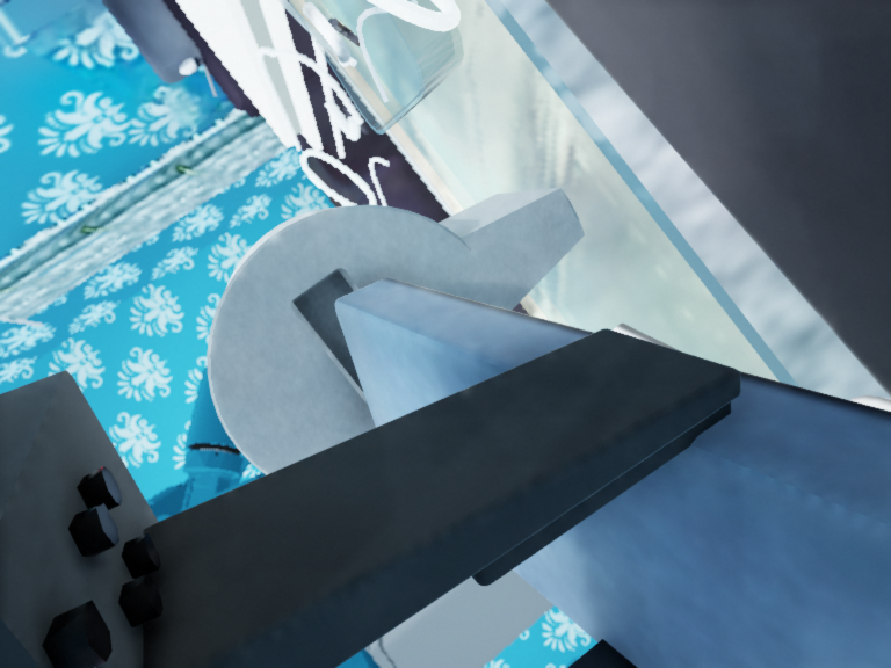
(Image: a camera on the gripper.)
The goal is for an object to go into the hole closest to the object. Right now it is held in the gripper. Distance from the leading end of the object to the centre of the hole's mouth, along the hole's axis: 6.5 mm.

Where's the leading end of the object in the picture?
(385, 374)
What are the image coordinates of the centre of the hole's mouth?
(373, 361)
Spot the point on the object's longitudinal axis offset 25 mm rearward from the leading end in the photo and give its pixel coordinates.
(425, 397)
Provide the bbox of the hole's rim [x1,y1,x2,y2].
[287, 265, 447, 447]
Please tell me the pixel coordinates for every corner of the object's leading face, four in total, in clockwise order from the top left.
(330, 302), (385, 279), (431, 433), (386, 461)
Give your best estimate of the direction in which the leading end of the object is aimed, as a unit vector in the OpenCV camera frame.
[-0.56, -0.21, 0.80]
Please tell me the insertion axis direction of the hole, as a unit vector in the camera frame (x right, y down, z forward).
[-0.32, -0.21, 0.92]
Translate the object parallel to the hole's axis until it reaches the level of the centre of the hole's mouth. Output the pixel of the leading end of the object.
(381, 368)
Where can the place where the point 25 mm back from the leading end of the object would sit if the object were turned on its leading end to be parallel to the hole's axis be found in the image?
(404, 397)
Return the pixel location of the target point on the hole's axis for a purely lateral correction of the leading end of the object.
(377, 366)
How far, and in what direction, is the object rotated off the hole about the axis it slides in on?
16 degrees clockwise
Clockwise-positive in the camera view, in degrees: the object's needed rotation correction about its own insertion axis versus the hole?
-16°
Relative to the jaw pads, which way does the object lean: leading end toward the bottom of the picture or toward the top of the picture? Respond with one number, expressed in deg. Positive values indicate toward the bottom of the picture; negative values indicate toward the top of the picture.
-1
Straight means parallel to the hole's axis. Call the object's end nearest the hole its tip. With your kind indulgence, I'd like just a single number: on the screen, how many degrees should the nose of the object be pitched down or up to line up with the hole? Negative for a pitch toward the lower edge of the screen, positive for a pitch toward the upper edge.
-2°
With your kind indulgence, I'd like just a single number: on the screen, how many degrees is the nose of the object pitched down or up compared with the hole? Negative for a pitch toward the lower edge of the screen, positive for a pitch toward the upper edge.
+2°
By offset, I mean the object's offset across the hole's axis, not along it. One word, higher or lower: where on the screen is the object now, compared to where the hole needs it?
lower
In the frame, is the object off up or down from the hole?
down
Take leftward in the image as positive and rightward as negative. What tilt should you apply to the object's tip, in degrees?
-15°
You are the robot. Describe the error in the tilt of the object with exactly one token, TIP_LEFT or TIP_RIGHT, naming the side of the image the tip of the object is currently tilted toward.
TIP_LEFT
